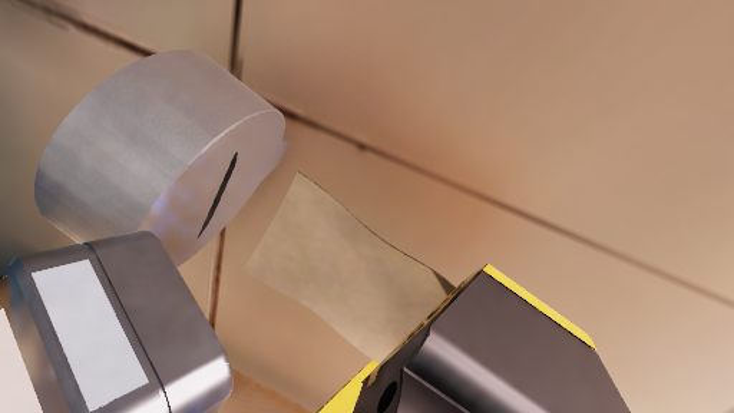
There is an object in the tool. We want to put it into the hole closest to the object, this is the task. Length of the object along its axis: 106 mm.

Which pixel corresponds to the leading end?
(269, 221)

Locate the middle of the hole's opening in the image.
(218, 197)

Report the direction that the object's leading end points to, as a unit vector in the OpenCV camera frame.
[-0.80, -0.60, -0.04]

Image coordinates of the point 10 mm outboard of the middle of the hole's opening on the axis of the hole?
(235, 210)

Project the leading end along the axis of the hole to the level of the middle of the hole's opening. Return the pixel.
(206, 174)

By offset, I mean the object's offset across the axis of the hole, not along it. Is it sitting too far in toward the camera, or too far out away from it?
Too far in toward the camera

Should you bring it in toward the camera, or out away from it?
Out away from it

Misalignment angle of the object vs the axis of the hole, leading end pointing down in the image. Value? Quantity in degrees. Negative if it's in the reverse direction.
0

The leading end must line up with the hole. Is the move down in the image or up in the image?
Down
